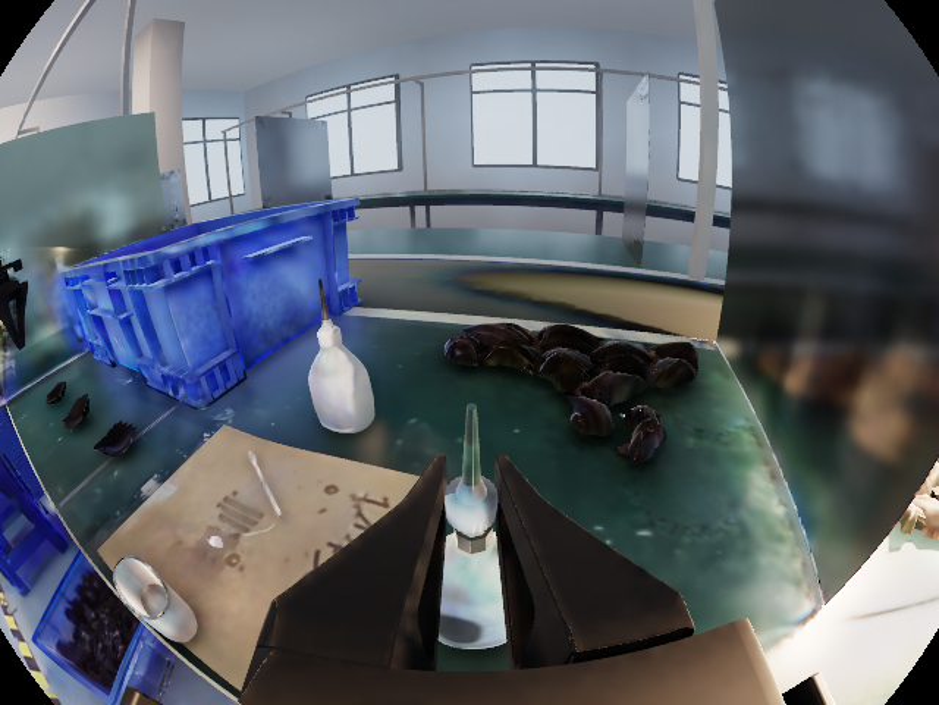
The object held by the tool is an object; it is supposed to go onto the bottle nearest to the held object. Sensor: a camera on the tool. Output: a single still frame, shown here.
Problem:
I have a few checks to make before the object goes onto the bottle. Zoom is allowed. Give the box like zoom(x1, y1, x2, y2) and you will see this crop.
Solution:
zoom(380, 370, 590, 580)
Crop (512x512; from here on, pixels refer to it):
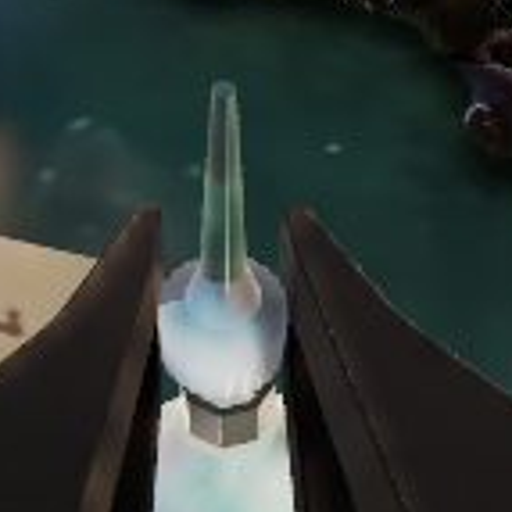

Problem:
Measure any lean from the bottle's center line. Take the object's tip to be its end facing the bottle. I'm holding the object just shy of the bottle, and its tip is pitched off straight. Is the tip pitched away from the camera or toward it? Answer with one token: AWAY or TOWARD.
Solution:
AWAY

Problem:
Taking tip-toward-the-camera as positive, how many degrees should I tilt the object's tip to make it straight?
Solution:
9 degrees

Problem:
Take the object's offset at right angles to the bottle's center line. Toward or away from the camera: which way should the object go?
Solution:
Toward the camera

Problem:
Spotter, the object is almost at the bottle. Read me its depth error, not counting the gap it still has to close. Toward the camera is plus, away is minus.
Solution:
-3.2 mm

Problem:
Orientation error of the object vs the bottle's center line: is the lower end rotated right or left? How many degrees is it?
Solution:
left, 1°
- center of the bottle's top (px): (226, 378)
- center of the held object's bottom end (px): (222, 345)
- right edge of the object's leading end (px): (286, 343)
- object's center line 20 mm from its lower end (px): (222, 257)
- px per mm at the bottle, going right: 7.8
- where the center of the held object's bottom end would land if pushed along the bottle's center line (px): (222, 359)
